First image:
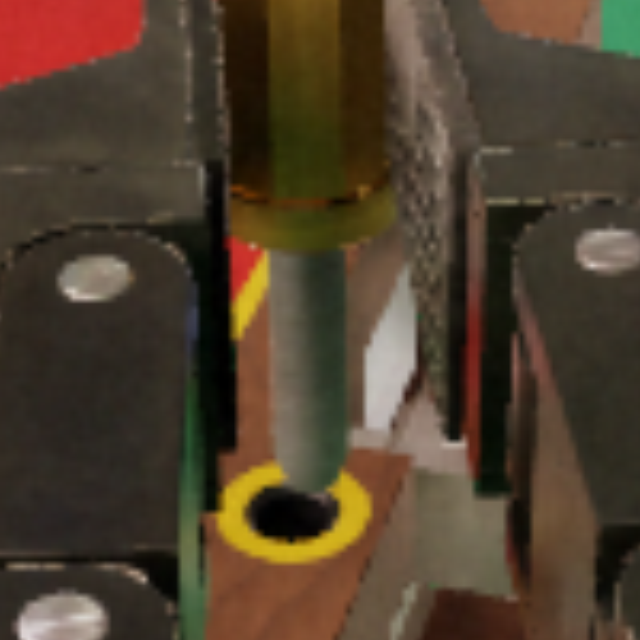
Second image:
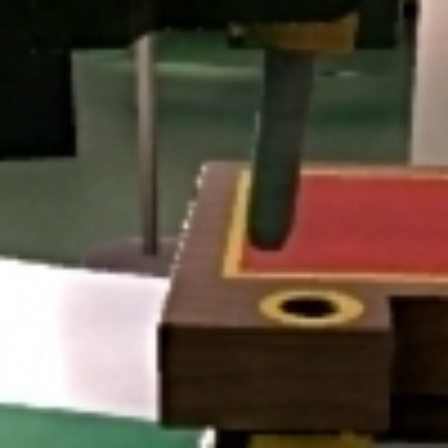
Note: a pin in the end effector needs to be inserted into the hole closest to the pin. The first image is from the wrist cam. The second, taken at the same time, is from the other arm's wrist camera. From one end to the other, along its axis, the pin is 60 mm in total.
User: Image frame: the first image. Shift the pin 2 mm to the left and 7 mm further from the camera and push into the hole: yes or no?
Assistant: No. Tilt the pin's tail end 7 degrees nearer to the camera, pivoting on its lower end. Then make that move, and slide it straight in.
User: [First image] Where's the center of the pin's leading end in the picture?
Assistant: (312, 481)
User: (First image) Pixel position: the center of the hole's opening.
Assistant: (292, 510)
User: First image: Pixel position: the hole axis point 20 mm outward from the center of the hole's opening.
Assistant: (283, 318)
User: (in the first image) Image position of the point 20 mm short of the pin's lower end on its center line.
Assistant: (306, 259)
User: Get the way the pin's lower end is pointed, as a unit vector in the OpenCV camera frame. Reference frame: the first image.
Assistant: [0.03, 0.92, 0.39]
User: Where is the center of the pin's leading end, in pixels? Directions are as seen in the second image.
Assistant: (265, 248)
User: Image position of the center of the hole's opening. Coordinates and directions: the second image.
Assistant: (311, 306)
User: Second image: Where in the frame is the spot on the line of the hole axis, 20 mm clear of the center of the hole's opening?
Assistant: (316, 147)
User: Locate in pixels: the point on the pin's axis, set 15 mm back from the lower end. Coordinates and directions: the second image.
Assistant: (282, 123)
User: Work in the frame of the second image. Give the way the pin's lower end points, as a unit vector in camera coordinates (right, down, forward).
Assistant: [-0.12, 0.89, 0.43]
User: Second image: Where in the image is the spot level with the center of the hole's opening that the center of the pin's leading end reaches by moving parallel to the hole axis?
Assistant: (264, 315)
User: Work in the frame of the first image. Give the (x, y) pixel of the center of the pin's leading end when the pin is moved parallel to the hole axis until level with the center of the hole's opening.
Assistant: (315, 561)
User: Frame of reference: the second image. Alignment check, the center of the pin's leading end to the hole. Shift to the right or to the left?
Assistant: right
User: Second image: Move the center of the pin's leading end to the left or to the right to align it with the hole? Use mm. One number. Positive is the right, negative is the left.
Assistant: +6
